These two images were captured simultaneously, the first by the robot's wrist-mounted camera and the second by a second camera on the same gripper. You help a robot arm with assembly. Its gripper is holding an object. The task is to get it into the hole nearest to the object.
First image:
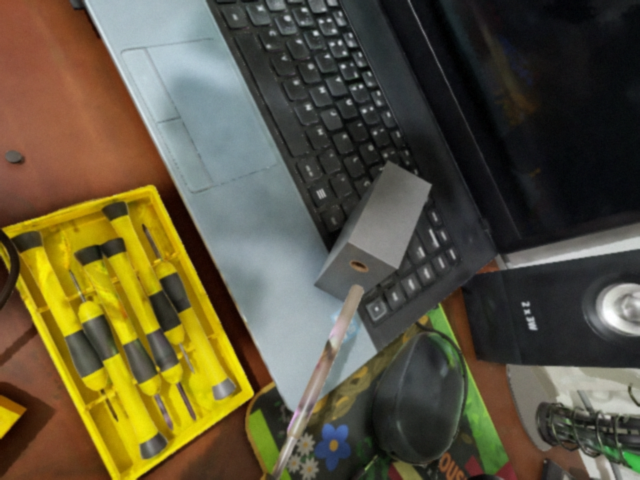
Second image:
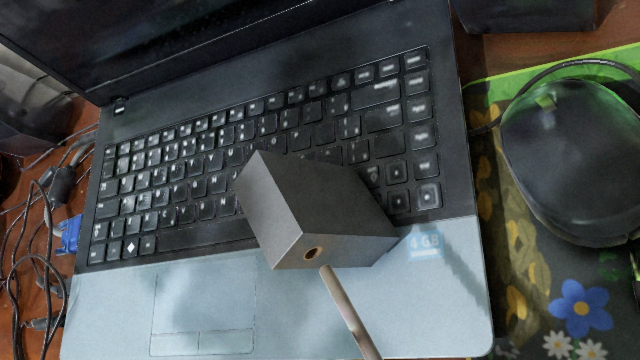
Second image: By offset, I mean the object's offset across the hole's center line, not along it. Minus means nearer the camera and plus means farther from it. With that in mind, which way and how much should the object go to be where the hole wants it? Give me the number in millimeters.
+4.3 mm
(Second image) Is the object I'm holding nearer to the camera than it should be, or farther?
It's nearer than it should be.
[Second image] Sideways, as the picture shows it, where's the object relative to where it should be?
Too far right
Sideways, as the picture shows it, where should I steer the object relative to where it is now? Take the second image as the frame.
Further left
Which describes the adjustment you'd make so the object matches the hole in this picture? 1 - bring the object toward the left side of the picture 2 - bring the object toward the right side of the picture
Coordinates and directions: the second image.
1
